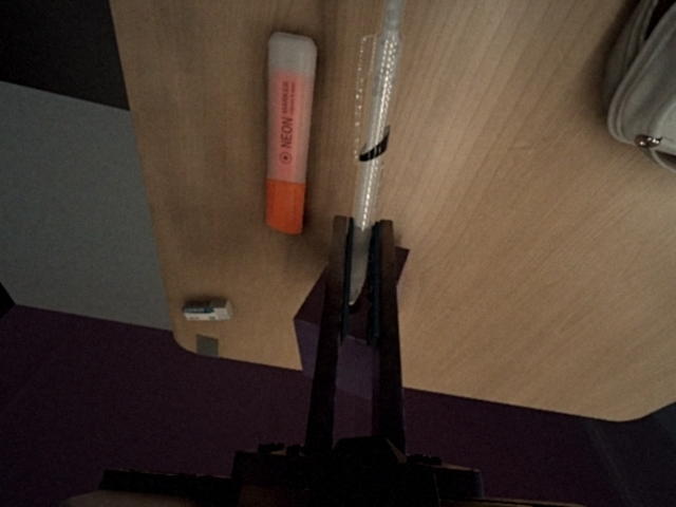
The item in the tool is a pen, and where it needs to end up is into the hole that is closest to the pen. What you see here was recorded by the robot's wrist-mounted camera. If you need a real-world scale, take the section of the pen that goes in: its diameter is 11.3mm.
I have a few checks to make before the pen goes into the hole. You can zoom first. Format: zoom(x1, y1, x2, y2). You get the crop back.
zoom(300, 240, 410, 350)
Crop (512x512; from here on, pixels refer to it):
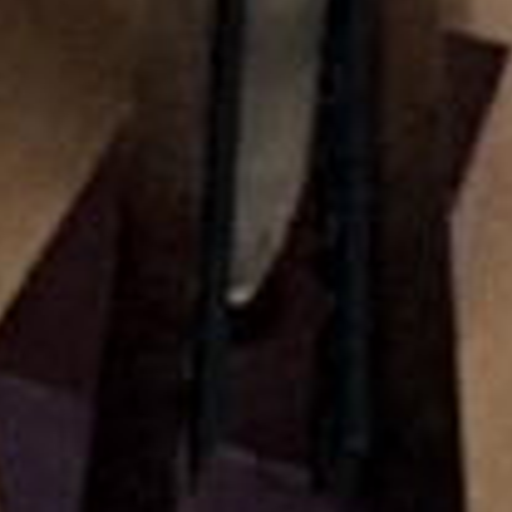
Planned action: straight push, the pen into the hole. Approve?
Not yet. Tilt the pen's tail end 5° to the left and 3° further from the camera, pivoting on its leading end. Then guide it straight in.
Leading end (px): (236, 291)
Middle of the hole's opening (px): (236, 303)
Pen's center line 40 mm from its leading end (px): (269, 63)
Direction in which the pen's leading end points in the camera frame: [-0.06, 0.72, 0.69]
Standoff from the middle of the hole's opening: 1.9 mm
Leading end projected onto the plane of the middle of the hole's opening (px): (236, 300)
